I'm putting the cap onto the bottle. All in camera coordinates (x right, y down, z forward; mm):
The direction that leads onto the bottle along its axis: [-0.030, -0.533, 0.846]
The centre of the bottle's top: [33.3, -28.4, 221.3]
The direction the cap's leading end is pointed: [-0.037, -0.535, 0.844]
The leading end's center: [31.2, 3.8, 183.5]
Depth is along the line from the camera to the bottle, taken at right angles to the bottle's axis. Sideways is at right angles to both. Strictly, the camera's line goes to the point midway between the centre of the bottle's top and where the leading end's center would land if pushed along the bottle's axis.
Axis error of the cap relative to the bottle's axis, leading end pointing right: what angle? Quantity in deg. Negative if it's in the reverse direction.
0
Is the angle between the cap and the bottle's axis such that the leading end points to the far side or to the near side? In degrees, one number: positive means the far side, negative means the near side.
0
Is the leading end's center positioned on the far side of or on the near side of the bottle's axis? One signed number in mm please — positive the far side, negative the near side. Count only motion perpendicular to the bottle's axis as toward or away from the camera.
+5.2
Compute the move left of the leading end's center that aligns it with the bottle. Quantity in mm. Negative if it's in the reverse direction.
-5.9
